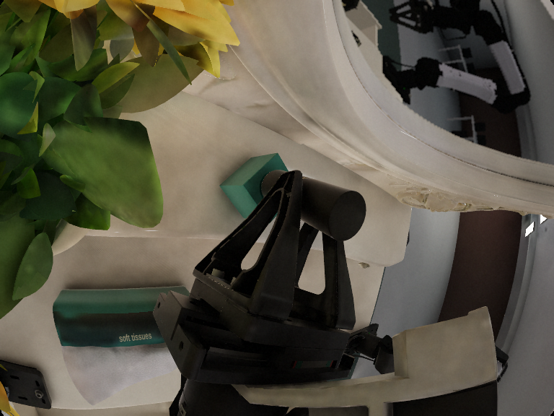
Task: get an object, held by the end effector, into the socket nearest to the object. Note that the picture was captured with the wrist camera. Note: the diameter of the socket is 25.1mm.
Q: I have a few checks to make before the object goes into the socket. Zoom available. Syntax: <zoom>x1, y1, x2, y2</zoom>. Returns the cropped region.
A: <zoom>200, 90, 380, 270</zoom>
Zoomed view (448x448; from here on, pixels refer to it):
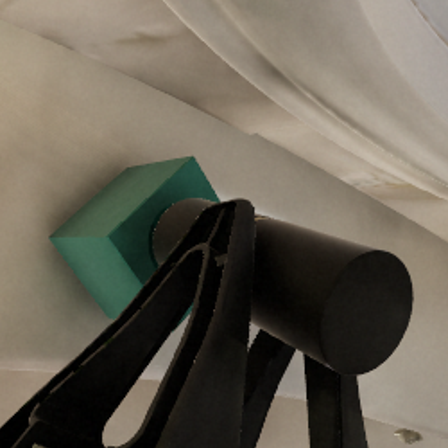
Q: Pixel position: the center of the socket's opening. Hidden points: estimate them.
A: (181, 242)
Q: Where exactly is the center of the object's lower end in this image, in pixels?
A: (190, 239)
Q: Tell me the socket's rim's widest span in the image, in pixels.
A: 81 px
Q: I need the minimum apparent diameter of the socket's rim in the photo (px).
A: 64 px
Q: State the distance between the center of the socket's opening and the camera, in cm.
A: 18.2 cm
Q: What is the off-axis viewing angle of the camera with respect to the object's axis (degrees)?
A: 29°
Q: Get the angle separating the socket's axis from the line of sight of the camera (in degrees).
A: 37°
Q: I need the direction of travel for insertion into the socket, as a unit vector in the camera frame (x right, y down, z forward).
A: [-0.62, -0.07, 0.78]
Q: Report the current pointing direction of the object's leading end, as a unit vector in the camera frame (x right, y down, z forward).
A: [-0.45, -0.26, 0.85]
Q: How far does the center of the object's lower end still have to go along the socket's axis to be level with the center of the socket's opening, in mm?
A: 11.6 mm
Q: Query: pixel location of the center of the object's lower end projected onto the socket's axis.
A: (205, 243)
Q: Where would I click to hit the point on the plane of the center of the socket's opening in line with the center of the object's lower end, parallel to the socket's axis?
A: (167, 239)
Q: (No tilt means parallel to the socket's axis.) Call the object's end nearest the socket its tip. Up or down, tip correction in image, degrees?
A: Down 11°
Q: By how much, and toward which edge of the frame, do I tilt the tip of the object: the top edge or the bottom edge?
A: 11° toward the bottom edge
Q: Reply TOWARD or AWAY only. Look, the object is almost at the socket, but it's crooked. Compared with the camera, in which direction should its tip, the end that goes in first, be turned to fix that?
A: TOWARD
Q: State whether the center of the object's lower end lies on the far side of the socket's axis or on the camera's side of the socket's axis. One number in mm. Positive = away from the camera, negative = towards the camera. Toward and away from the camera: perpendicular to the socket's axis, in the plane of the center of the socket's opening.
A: -5.6
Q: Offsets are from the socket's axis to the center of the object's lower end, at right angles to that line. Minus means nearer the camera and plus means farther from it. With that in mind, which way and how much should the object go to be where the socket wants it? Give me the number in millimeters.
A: +5.6 mm
